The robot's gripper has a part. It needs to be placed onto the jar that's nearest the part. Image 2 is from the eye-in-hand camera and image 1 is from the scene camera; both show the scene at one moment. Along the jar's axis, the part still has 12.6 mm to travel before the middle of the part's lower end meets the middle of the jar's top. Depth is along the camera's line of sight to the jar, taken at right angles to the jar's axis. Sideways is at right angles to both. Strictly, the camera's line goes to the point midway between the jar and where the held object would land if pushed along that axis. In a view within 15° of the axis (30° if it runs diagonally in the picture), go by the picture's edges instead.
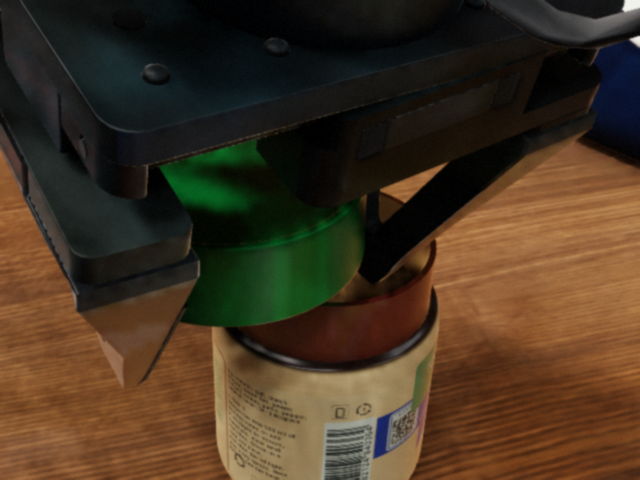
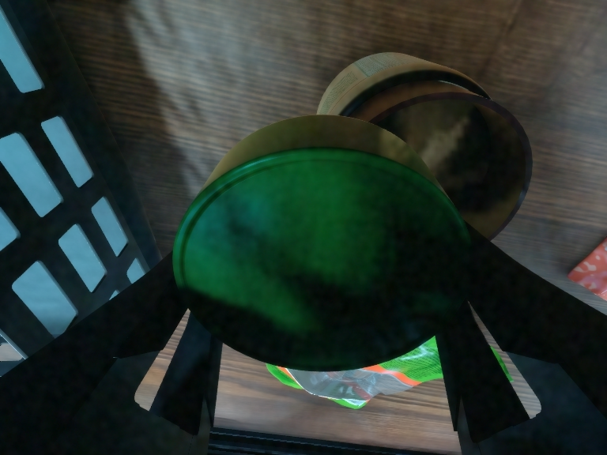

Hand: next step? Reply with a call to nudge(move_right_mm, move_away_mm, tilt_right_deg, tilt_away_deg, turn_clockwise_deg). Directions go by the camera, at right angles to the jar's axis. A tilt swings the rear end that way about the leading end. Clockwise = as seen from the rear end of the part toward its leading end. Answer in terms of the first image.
nudge(25.4, 19.8, 1, 0, 0)
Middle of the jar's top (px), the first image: (329, 238)
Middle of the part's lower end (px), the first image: (232, 240)
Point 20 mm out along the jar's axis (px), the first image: (332, 175)
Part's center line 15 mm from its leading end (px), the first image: (230, 189)
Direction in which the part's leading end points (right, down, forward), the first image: [-0.03, 0.81, 0.58]
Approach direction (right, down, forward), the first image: [-0.04, 0.82, 0.58]
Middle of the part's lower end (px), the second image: (319, 236)
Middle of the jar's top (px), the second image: (424, 197)
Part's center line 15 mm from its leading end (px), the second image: (319, 272)
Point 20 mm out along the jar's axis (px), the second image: (448, 236)
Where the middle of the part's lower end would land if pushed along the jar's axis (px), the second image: (318, 213)
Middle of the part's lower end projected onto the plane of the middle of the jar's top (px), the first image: (233, 280)
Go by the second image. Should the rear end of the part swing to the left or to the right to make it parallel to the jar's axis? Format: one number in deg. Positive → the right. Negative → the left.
1
